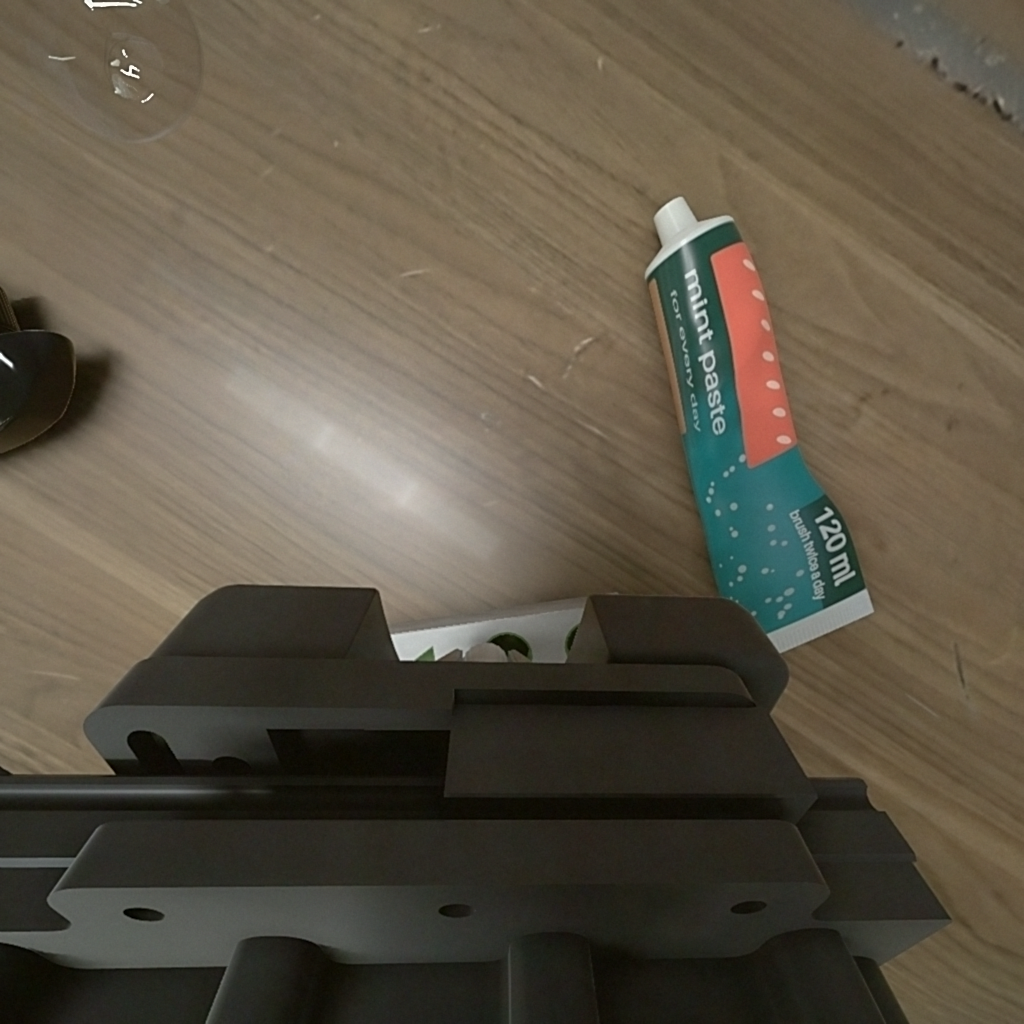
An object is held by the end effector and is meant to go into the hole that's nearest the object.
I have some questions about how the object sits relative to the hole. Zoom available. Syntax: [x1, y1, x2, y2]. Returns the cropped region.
[410, 590, 540, 720]
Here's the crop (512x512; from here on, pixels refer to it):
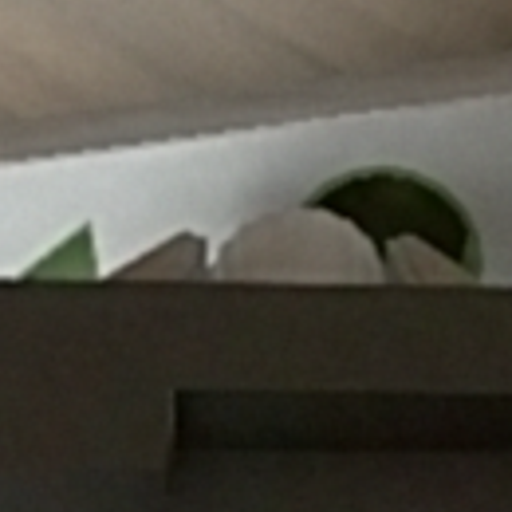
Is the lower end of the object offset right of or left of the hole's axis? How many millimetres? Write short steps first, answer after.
Leading end at (295, 295), hole at (381, 263)
Gap along the axis ≈ 10.2 mm
Pushed straight in, it lands at (301, 249)
Its miss has a component of 81.4 px left
Scale that way ≈ 9.81 px/mm
Offset = 81.4 / 9.81 = 8.3 mm
Answer: 8.3 mm left
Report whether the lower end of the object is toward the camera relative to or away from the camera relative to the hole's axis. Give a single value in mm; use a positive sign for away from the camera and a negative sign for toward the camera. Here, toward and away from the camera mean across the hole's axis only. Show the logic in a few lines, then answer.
Leading end at (295, 295), hole at (381, 263)
Gap along the axis ≈ 10.2 mm
Pushed straight in, it lands at (301, 249)
Its miss has a component of 8.4 px toward the camera
Scale that way ≈ 9.45 px/mm
Offset = 8.4 / 9.45 = 0.9 mm
Answer: -0.9
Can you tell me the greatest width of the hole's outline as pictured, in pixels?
185
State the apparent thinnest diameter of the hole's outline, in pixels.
176
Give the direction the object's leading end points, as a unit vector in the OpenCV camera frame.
[-0.09, -0.11, 0.99]
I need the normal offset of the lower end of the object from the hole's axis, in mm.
8.3
